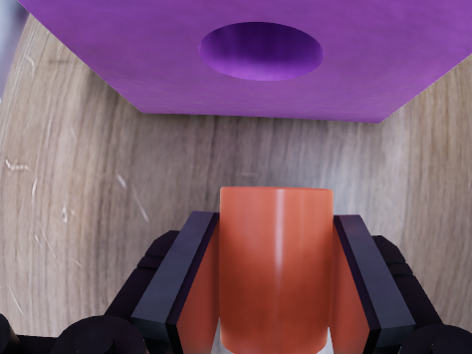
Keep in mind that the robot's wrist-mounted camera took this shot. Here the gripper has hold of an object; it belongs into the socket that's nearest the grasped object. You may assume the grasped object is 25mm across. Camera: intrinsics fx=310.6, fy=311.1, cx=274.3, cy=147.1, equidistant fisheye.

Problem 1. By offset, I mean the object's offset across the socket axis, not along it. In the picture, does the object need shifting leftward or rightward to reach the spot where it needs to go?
It needs shifting leftward.
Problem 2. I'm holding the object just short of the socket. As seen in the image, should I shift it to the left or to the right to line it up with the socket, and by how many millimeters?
To the left, 5 mm
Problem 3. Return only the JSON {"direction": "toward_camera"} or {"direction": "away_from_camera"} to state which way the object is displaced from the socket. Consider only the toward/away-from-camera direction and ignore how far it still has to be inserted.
{"direction": "away_from_camera"}
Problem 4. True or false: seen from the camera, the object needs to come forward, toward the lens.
True
